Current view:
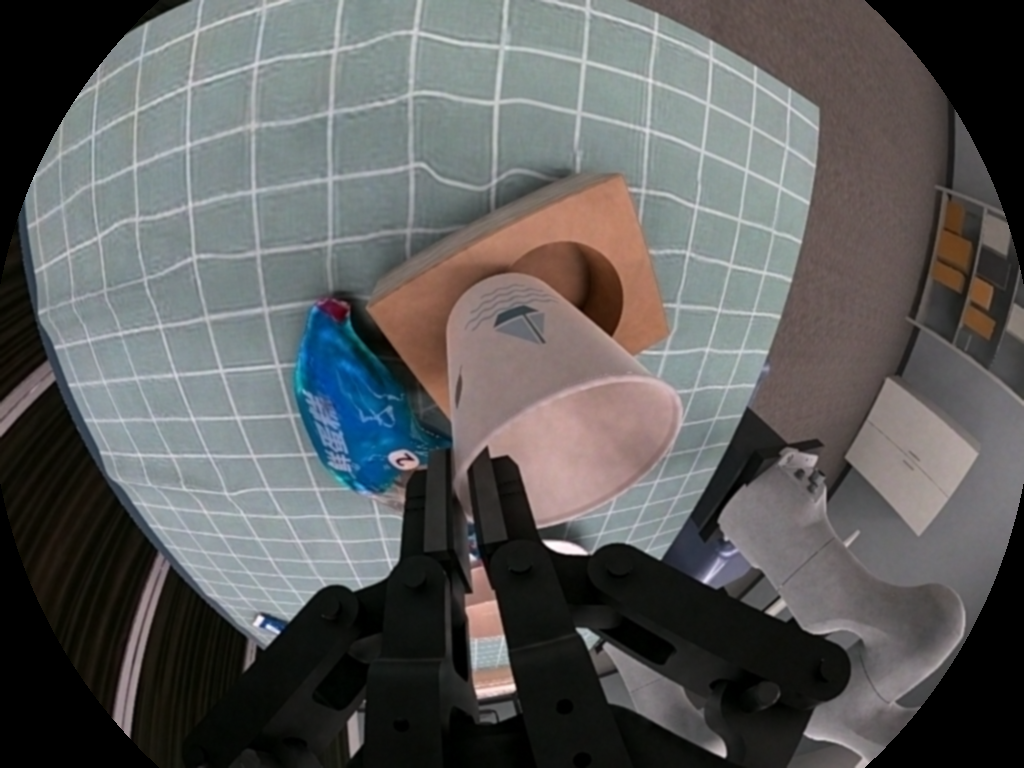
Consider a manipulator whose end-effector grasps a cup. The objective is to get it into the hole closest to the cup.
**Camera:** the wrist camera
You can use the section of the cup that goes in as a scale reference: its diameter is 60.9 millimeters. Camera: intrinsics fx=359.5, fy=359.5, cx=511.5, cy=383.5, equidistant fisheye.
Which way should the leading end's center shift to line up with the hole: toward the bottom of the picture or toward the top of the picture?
Up
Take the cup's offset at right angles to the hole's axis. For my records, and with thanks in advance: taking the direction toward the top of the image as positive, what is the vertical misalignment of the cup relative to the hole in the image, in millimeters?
-2 mm
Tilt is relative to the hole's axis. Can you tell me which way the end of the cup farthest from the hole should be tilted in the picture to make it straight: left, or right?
Left
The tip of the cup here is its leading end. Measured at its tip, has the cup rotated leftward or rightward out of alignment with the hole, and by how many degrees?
Leftward, 4°
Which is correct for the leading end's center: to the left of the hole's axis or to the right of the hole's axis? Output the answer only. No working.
Left
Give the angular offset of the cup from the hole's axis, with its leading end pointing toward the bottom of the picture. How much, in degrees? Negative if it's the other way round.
-12
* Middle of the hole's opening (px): (561, 310)
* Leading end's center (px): (504, 324)
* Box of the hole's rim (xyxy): [492, 241, 623, 371]
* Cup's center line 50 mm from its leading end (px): (544, 405)
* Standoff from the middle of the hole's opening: 6 mm
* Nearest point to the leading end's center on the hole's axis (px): (566, 315)
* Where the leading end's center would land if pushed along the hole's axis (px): (501, 319)
